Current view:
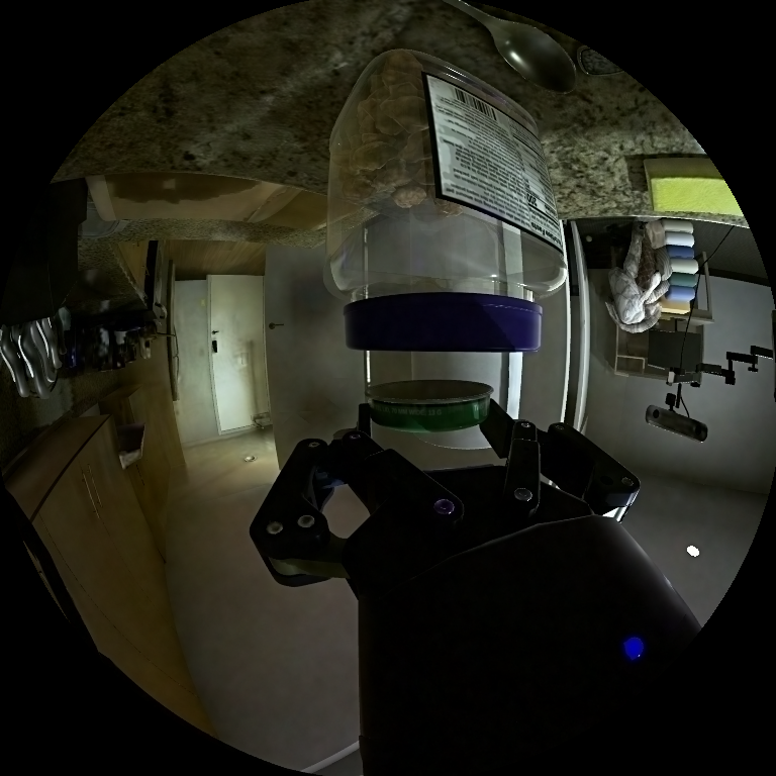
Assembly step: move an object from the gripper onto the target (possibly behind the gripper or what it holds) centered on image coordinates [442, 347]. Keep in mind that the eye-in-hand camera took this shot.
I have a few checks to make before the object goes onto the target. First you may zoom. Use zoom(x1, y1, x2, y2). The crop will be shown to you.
zoom(190, 170, 630, 610)
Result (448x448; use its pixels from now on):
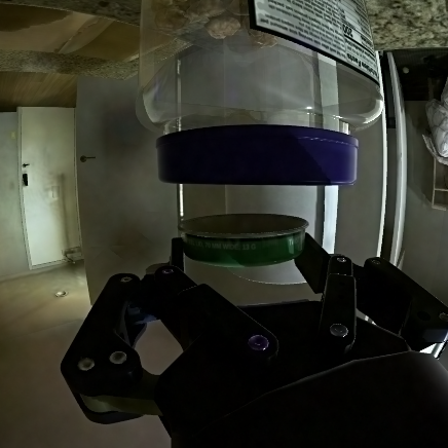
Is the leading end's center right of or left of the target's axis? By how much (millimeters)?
Left, 8.1 mm
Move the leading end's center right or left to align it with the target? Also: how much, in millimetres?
Right, 8.1 mm
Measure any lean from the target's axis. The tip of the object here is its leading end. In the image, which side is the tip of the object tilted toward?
Left
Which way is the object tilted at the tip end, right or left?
Left
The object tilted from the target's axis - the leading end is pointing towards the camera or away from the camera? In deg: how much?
Away, 1°
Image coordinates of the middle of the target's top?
(257, 180)
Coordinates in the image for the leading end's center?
(243, 221)
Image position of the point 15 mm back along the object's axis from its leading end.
(243, 247)
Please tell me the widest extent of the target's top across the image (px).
195 px
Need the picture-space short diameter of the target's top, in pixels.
7 px
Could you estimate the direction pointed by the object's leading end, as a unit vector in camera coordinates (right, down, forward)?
[-0.04, -0.99, -0.15]
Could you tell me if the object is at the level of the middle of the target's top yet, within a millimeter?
No
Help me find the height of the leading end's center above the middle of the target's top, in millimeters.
22.9 mm
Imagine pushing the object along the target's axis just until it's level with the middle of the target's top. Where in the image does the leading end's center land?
(243, 181)
